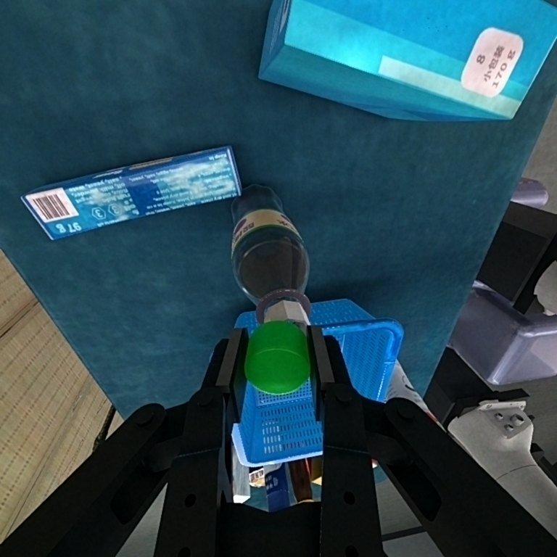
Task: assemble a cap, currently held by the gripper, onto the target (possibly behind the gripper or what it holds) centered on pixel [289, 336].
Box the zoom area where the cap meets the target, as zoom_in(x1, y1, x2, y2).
zoom_in(210, 300, 340, 430)
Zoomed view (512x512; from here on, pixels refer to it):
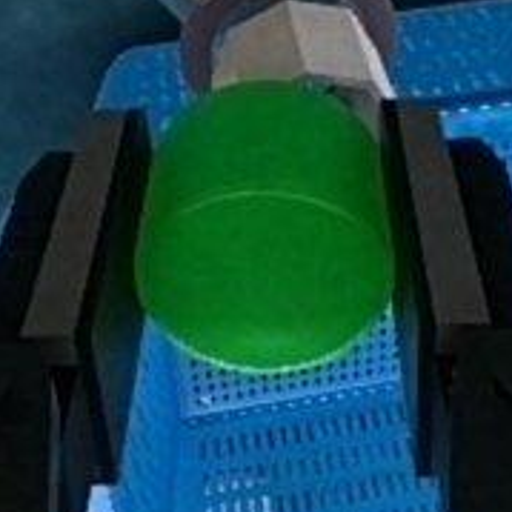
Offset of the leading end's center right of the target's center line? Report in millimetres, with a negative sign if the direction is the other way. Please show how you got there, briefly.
Leading end at x=267, y=176, target at x=314, y=141
Gap along the axis ≈ 5.6 mm
Pushed straight on, it lands at x=261, y=145
Its miss has a component of 52.5 px left
Scale that way ≈ 7.29 px/mm
Offset = 52.5 / 7.29 = 7.2 mm
=> -7.2
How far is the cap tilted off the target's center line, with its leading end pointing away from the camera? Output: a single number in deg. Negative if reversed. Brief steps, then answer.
If it were straight, the cap would be seen about 48° from end-on
It's seen about 40° from end-on
Its rear end leans 48 - 40 = 8° closer to the camera, so its leading end points farther from the camera
=> 8
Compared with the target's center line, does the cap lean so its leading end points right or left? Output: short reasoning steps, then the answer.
Leading end at x=267, y=176
10 mm back along its center line: x=265, y=230
If it were straight, that would be at x=279, y=236
The difference has a component of 11.9 px left
At about 8.12 px/mm, that's 11.9 / 8.12 = 1.5 mm
Its rear end leans asin(1.5 / 10) = 9° that way, so its leading end points right
=> Right
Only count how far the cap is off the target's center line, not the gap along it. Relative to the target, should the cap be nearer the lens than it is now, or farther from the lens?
Farther
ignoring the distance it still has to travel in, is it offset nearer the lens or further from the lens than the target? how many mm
nearer the lens, 1.5 mm
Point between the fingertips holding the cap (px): x=264, y=192
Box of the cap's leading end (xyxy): [151, 80, 383, 263]
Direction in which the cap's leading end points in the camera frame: [0.02, -0.43, 0.90]
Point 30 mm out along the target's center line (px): x=364, y=332
